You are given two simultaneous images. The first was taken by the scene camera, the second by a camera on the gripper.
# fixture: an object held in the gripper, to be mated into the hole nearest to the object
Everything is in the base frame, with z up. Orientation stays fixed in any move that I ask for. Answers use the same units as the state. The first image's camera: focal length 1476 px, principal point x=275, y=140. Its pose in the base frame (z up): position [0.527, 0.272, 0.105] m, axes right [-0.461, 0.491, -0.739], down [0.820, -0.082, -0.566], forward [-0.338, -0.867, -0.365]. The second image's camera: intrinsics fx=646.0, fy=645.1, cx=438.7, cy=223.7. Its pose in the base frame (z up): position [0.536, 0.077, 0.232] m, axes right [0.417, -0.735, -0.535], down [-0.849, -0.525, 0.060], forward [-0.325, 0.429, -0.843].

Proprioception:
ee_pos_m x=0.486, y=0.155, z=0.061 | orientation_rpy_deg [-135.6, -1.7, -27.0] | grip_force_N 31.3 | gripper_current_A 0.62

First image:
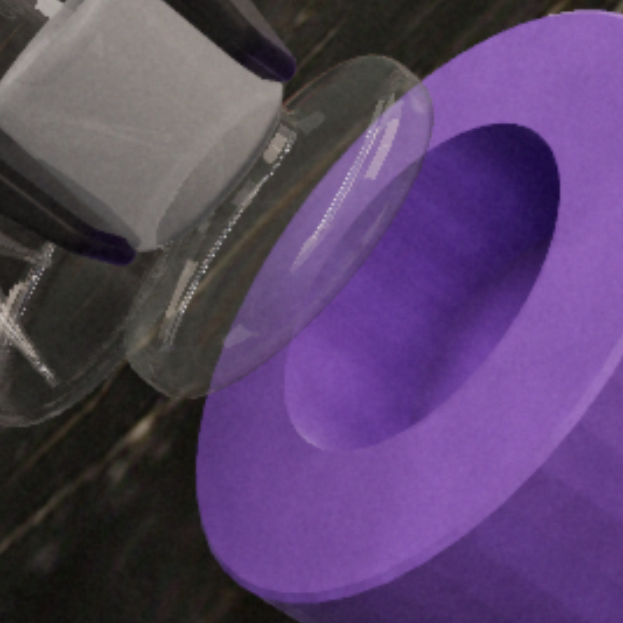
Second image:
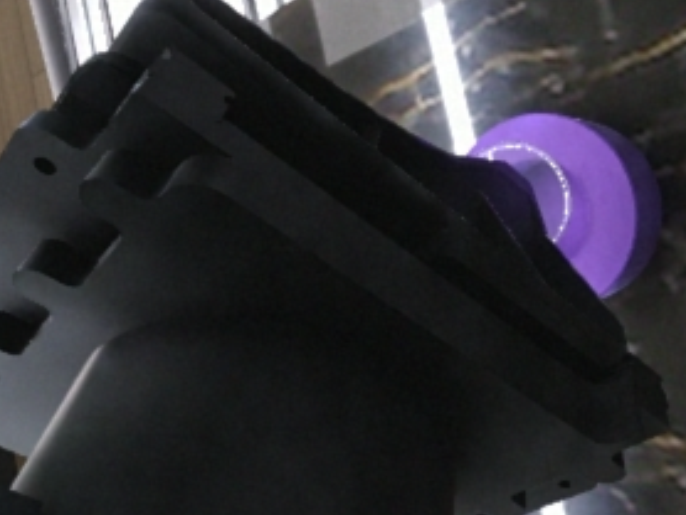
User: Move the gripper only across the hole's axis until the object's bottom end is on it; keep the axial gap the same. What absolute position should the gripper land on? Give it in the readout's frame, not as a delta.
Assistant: x=0.481, y=0.152, z=0.061
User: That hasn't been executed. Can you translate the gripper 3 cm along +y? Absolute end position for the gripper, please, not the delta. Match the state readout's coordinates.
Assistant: x=0.486, y=0.185, z=0.061
